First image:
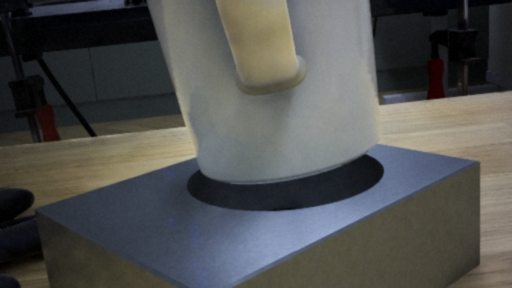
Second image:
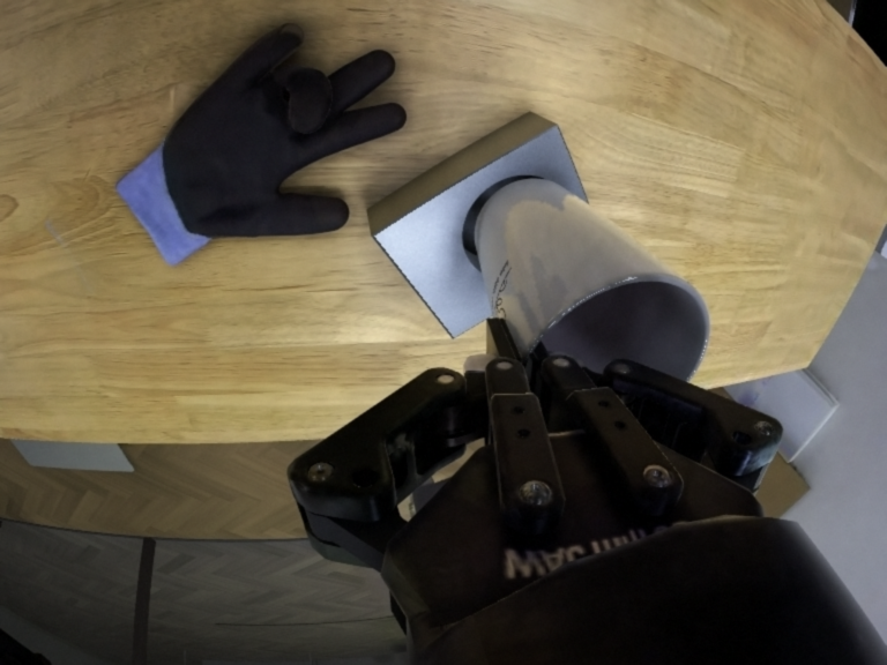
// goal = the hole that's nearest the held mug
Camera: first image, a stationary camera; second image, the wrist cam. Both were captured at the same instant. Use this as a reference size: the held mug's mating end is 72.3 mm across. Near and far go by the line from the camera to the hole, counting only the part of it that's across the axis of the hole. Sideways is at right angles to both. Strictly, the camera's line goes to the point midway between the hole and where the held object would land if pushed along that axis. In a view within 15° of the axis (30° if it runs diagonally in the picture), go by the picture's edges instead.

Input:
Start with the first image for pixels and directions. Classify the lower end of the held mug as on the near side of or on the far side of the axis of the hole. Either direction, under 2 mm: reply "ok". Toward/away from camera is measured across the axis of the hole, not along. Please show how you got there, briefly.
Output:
The first image: leading end at (290,152), hole at (284,173)
The second image: leading end at (528,230), hole at (518,230)
Let g be the gap along the axis, d the offset away from the first image's camera, and s the offset to the right in the first image
s ≈ 2.9 mm
In the first image it looks 7.7 mm out along the axis: 0.95 g + 0.32 d = 7.7
In the second image it looks 4.6 mm across the axis (right is positive): 0.81 d + 0.59 s = 4.6
Solving: g = 6.9 mm, d = 3.6 mm
Final answer: Far side

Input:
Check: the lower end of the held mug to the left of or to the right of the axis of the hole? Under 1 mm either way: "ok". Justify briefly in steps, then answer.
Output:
Leading end at (290,152), hole at (284,173)
Gap along the axis ≈ 6.9 mm
Pushed straight in, it lands at (291,170)
Its miss has a component of 7.7 px right
Scale that way ≈ 2.67 px/mm
Offset = 7.7 / 2.67 = 2.9 mm
Final answer: Right

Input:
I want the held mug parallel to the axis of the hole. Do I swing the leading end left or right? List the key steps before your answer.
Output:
Leading end at (290,152)
50 mm back along its center line: (263,19)
If it were straight, that would be at (279,17)
The difference has a component of 15.9 px left
At about 2.82 px/mm, that's 15.9 / 2.82 = 5.6 mm
Its back end leans asin(5.6 / 50) = 6° that way, so its leading end points right
Final answer: Left
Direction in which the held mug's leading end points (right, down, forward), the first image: [0.20, 0.95, 0.25]
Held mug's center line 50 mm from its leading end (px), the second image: (555,270)
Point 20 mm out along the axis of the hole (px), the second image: (531,244)
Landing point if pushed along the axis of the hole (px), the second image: (524,225)
